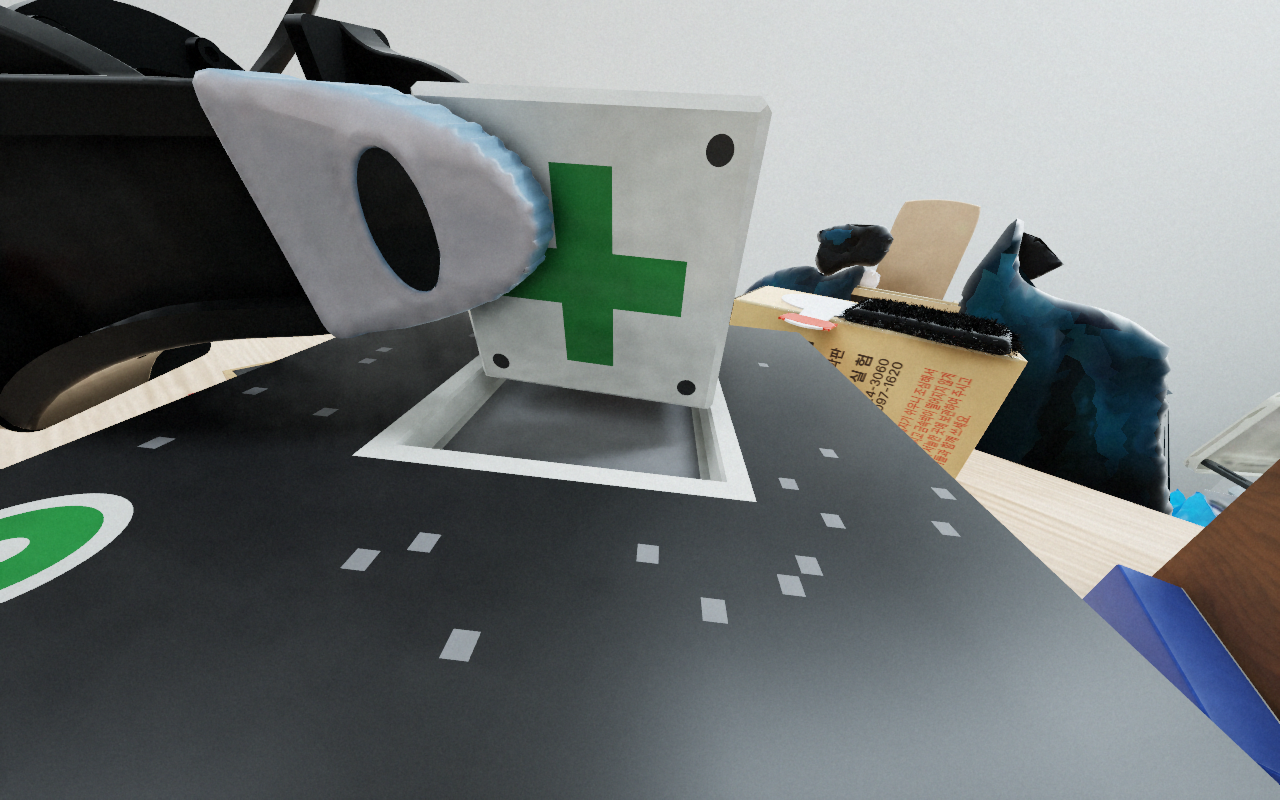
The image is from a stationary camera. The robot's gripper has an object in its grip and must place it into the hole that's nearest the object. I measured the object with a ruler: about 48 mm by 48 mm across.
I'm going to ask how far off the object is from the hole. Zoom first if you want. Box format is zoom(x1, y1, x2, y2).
zoom(290, 0, 990, 700)
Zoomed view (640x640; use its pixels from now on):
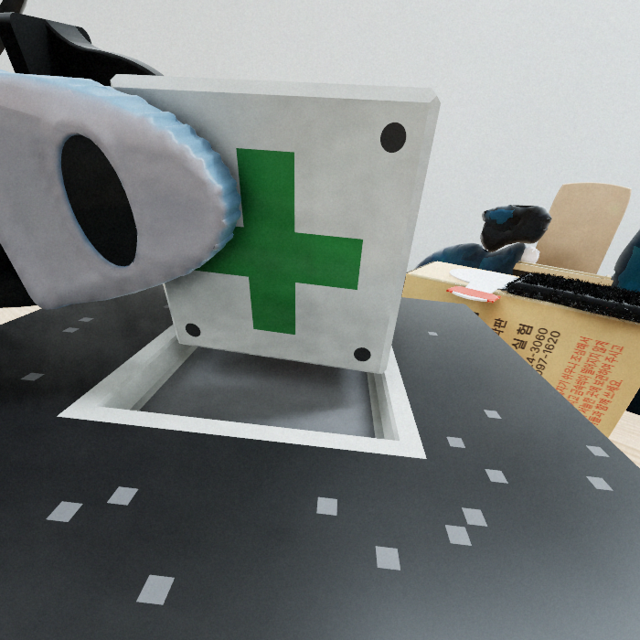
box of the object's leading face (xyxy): [175, 267, 391, 379]
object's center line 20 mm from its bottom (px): [301, 236]
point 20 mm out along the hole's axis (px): [277, 268]
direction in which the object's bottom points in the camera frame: [-0.04, 0.78, 0.62]
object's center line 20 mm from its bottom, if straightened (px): [306, 233]
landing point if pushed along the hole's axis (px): [300, 327]
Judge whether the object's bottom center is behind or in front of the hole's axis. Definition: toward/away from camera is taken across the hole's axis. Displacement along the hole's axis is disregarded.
behind
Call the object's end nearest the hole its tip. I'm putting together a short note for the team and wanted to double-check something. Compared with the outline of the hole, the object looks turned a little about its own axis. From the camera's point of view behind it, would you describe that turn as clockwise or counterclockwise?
Clockwise
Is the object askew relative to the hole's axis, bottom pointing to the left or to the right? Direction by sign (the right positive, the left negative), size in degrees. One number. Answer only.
4
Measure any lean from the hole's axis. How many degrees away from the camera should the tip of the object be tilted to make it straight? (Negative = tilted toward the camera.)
-11°
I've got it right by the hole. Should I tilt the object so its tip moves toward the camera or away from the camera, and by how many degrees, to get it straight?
Tip toward the camera, 11°
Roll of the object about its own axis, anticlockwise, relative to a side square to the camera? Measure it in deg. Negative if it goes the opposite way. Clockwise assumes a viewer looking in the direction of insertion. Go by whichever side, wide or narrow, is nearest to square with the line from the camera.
-13
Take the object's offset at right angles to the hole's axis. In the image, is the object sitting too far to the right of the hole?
Yes
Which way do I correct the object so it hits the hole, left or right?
left
